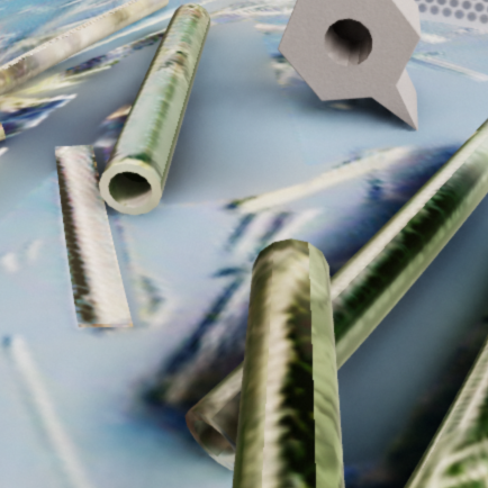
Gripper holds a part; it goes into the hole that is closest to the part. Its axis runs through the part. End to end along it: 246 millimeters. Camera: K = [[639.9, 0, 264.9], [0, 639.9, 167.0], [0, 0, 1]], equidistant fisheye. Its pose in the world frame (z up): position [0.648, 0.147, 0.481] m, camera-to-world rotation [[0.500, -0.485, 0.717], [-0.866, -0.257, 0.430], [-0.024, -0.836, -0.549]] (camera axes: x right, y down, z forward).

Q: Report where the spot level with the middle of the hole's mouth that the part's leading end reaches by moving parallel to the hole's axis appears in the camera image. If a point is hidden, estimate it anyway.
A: (339, 50)

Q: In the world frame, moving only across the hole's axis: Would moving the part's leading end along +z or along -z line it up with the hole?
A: +z

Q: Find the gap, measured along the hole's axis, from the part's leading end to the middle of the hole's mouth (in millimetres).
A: 179.8

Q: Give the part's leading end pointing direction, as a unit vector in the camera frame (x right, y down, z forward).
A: [0.03, -0.44, 0.90]

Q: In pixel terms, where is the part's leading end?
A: (290, 272)

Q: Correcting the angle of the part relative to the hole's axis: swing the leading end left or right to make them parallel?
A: Right

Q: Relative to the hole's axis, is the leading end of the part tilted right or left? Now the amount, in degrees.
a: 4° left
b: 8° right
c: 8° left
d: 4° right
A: c

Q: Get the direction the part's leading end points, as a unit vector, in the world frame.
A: [0.87, 0.47, -0.12]

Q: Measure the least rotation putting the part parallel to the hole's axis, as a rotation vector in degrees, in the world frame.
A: [2, -7, -9]

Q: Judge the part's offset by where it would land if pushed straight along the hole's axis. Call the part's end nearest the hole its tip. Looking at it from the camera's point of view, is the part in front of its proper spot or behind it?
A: behind

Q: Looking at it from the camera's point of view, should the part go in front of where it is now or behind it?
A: front

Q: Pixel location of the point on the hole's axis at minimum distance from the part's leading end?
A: (305, 262)

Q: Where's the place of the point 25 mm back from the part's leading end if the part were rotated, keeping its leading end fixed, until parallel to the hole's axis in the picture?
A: (277, 330)

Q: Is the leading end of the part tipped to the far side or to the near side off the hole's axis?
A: Far side

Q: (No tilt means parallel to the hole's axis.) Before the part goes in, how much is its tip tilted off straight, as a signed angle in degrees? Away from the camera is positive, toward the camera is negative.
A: +8°

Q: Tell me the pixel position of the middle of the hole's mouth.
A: (348, 42)

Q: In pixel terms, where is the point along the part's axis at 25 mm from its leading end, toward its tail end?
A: (290, 323)

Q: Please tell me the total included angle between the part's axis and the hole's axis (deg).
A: 11
